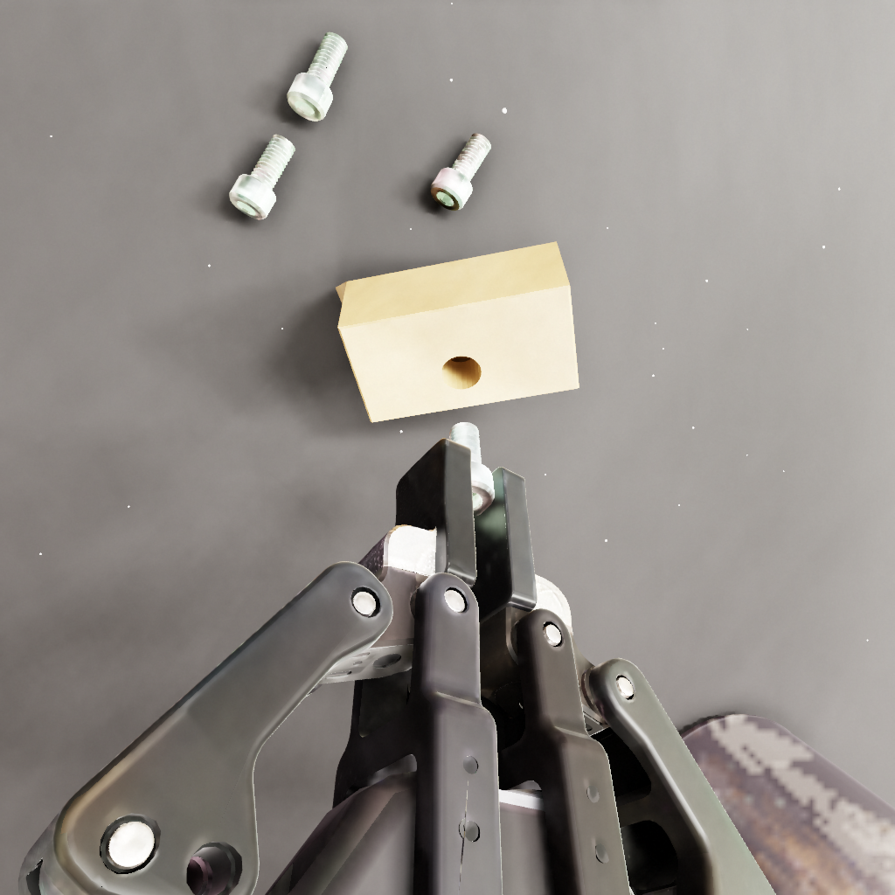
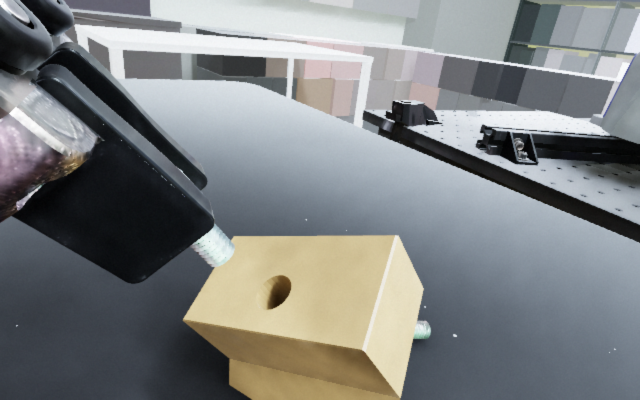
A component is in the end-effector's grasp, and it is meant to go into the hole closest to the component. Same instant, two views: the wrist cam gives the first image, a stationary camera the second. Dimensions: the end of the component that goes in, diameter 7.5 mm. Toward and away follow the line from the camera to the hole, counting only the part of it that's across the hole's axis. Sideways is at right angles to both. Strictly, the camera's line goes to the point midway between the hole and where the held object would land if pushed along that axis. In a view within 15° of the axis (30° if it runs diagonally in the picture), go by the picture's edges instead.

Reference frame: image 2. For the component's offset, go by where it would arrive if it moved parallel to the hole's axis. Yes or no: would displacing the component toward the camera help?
No

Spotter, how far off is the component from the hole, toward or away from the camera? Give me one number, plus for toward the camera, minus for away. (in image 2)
+1.2 mm

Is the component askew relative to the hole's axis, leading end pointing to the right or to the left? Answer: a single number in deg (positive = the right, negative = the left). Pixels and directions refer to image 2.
+1
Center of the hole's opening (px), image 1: (461, 373)
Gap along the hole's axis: 21.9 mm
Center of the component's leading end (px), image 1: (464, 433)
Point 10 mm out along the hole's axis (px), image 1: (462, 394)
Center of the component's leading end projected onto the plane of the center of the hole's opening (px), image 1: (461, 383)
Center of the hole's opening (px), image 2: (273, 292)

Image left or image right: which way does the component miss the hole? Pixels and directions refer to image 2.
Image left
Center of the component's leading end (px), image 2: (221, 254)
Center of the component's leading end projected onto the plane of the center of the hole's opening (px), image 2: (266, 302)
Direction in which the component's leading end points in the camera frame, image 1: [-0.03, -0.68, 0.74]
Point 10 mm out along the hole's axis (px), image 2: (255, 271)
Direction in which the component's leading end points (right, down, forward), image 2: [0.43, 0.67, 0.61]
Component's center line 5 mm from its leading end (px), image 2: (209, 241)

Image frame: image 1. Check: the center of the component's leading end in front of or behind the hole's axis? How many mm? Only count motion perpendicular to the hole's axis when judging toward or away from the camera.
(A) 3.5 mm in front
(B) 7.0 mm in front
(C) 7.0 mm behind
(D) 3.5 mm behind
D
